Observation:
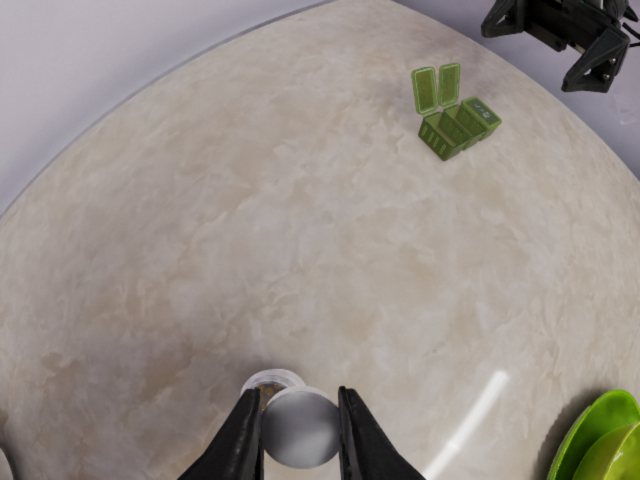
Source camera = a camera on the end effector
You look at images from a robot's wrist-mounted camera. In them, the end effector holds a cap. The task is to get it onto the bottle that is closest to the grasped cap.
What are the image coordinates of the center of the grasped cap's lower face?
(301, 422)
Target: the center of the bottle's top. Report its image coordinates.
(269, 407)
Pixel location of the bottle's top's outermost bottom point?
(269, 434)
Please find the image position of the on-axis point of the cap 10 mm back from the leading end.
(301, 429)
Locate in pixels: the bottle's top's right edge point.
(297, 408)
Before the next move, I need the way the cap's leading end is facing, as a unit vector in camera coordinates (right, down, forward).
[-0.06, 0.34, 0.94]
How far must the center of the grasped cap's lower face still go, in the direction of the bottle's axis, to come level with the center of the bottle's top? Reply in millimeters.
Can't tell exactly when looking along the axis: probably 17 to 31 mm. A side view would settle it.
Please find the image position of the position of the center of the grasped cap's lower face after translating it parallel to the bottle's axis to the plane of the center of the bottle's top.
(302, 413)
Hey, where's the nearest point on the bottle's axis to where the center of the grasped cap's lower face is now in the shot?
(262, 415)
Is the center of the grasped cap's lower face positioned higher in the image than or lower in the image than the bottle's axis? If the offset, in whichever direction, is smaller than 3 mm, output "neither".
neither
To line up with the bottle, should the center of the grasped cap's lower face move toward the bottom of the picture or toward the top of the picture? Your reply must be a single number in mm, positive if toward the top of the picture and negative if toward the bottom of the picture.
2.4
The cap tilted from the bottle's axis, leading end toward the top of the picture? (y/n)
yes
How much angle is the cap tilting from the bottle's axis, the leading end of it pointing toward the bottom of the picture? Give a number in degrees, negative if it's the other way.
-4
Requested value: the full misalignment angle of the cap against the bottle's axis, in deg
4 degrees
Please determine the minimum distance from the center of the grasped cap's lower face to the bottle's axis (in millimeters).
14.5 mm
